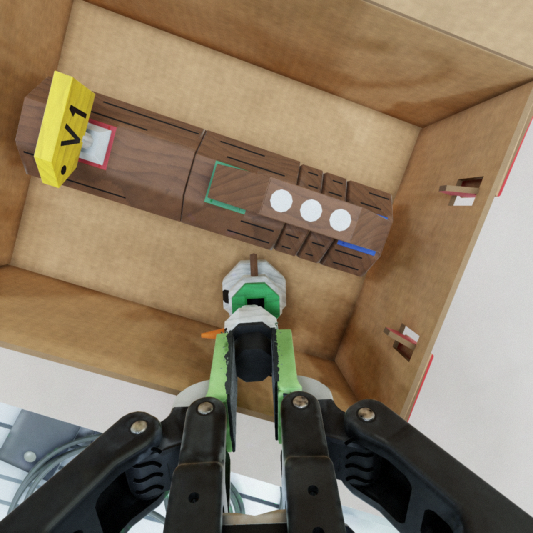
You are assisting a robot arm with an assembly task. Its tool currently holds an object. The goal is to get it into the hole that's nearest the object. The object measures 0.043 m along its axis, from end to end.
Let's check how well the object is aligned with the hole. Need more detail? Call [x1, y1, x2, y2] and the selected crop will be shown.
[200, 250, 300, 350]
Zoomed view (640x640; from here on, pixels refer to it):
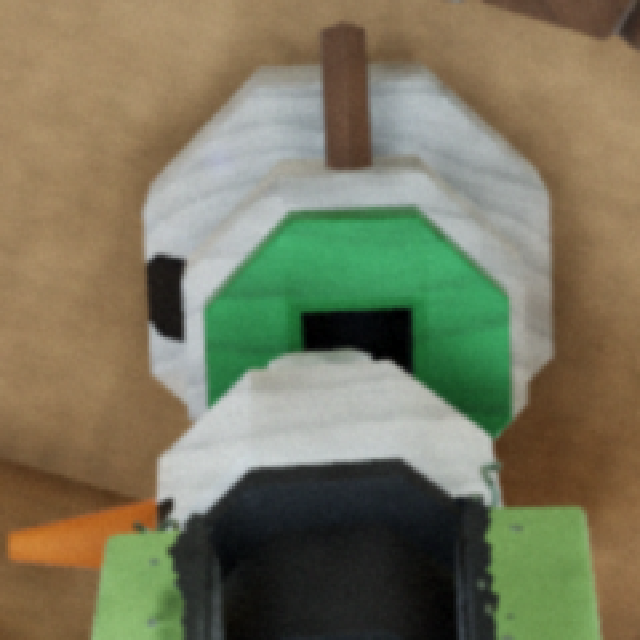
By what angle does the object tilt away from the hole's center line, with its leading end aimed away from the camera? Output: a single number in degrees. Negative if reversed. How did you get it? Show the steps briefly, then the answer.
If it were straight, the object would be seen about 15° from end-on
It's seen about 32° from end-on
Its back end leans 32 - 15 = 17° away from the camera, so its leading end points toward the camera
Answer: -17
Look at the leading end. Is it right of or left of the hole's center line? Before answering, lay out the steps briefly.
Leading end at (321, 379), hole at (359, 367)
Gap along the axis ≈ 5.4 mm
Pushed straight in, it lands at (320, 362)
Its miss has a component of 37.8 px left
Scale that way ≈ 12.25 px/mm
Offset = 37.8 / 12.25 = 3.1 mm
Answer: Left
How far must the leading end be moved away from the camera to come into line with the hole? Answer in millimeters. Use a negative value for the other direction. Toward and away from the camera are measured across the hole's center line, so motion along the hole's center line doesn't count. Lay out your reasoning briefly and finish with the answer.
Leading end at (321, 379), hole at (359, 367)
Gap along the axis ≈ 5.4 mm
Pushed straight in, it lands at (320, 362)
Its miss has a component of 8.6 px toward the camera
Scale that way ≈ 11.83 px/mm
Offset = 8.6 / 11.83 = 0.7 mm
Answer: +0.7
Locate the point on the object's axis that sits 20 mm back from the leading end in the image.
(330, 527)
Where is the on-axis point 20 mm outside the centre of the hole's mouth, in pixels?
(367, 437)
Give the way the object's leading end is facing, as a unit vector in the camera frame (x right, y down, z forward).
[-0.07, -0.44, 0.90]
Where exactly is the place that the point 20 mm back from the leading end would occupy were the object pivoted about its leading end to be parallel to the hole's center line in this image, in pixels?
(325, 453)
